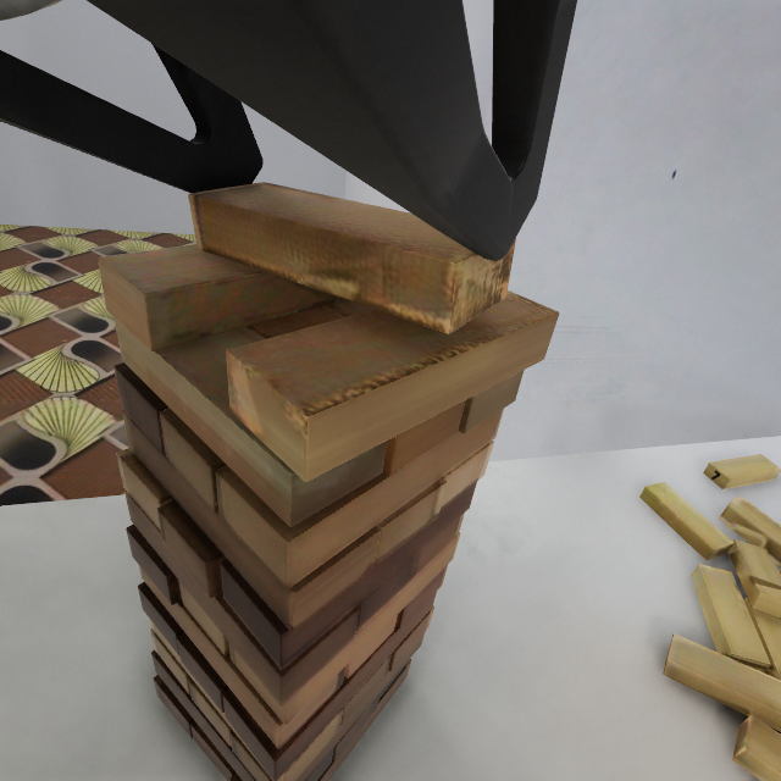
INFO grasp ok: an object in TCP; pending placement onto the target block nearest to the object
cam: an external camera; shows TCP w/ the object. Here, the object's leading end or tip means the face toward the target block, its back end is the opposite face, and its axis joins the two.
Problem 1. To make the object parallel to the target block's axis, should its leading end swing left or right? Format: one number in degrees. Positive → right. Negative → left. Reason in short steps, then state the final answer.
Leading end at (338, 272)
10 mm back along its center line: (338, 225)
If it were straight, that would be at (342, 225)
The difference has a component of 4.4 px left
At about 4.89 px/mm, that's 4.4 / 4.89 = 0.9 mm
Its back end leans asin(0.9 / 10) = 5° that way, so its leading end points right
Answer: -5
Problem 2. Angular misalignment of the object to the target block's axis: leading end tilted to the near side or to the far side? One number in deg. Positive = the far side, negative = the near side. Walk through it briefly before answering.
If it were straight, the object would be seen about 69° from end-on
It's seen about 71° from end-on
Its back end leans 71 - 69 = 2° to the far side, so its leading end points to the near side
Answer: -2
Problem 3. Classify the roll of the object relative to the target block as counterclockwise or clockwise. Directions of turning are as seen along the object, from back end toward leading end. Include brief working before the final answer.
Across its leading end, its midline runs from (234, 240) to (480, 315)
Matched to the target block, that would run from (250, 236) to (466, 323)
So it's rolled about 8° counterclockwise
Answer: Counterclockwise
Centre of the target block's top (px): (328, 337)
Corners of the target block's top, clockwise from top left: (252, 325), (328, 305), (403, 348), (328, 378)
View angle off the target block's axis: 62 degrees
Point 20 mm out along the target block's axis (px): (334, 252)
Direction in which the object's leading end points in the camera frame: [-0.04, 0.84, 0.53]
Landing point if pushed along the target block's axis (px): (333, 335)
